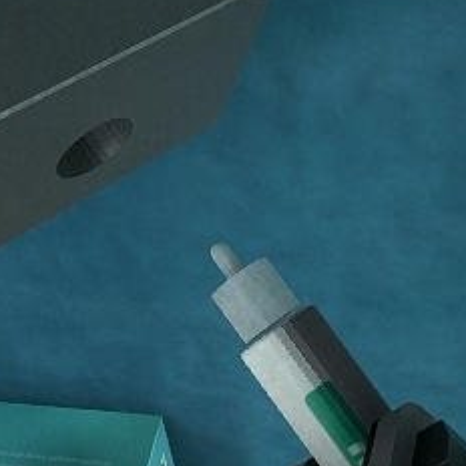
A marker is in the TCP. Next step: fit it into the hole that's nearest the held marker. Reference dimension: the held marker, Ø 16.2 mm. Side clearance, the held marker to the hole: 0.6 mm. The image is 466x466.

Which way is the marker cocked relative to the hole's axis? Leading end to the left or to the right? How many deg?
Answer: 0.3° left
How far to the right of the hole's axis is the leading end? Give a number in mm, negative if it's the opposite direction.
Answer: 7.6
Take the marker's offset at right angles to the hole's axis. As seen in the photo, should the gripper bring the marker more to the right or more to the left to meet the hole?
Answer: It should bring it more to the left.
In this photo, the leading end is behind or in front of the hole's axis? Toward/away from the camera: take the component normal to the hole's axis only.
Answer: in front
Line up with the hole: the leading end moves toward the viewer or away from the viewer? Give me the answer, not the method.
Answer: away
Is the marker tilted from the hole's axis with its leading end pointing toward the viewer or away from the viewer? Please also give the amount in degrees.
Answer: 0.7° away
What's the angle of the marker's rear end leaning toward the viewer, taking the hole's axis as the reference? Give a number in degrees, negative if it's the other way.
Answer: 0.7
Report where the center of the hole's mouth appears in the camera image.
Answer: (95, 148)
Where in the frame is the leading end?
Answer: (214, 244)
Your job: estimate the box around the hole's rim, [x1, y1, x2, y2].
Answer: [56, 117, 133, 178]
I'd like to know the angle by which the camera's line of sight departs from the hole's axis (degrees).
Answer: 69.1
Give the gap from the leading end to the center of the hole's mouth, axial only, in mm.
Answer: 28.5
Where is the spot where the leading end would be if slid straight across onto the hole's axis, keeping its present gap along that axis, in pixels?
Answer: (182, 270)
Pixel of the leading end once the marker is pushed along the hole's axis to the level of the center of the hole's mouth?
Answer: (125, 120)
